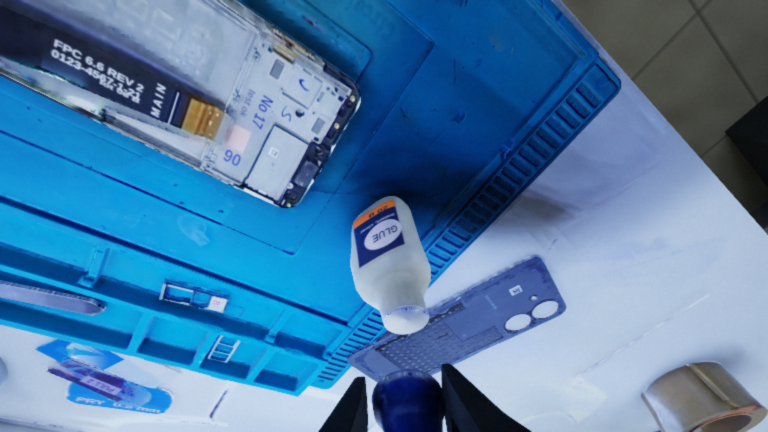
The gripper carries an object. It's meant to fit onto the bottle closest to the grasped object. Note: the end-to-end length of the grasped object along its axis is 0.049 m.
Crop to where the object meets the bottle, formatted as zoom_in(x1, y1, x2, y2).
zoom_in(320, 222, 530, 432)
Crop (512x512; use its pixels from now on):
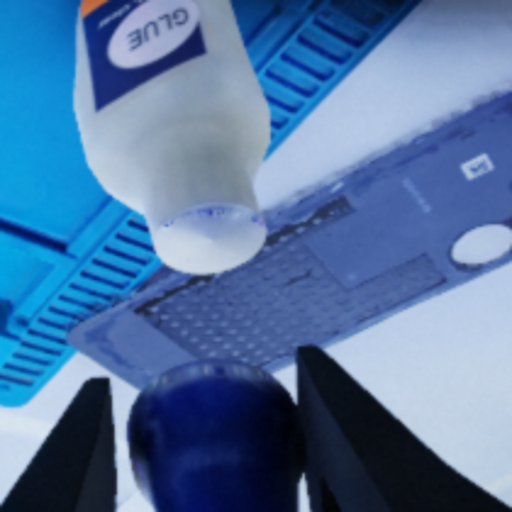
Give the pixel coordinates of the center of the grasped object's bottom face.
[212, 423]
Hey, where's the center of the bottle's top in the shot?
[210, 240]
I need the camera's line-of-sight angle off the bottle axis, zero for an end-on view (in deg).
51°
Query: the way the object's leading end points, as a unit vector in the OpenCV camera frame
[-0.06, -0.25, 0.97]
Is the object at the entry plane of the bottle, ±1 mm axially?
No
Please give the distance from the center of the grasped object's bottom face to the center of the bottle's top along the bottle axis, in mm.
25.1 mm
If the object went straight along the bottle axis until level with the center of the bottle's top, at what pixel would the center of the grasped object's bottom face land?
[187, 265]
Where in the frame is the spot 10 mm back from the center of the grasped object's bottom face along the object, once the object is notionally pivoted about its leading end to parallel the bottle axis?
[225, 507]
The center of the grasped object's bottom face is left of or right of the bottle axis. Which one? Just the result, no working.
Left
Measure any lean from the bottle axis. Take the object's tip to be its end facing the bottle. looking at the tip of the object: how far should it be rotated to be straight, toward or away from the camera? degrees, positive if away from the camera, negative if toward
-18°
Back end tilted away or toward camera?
toward
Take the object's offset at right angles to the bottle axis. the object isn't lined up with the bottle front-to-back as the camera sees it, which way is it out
back, away from the camera
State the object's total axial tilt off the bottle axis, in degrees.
18°
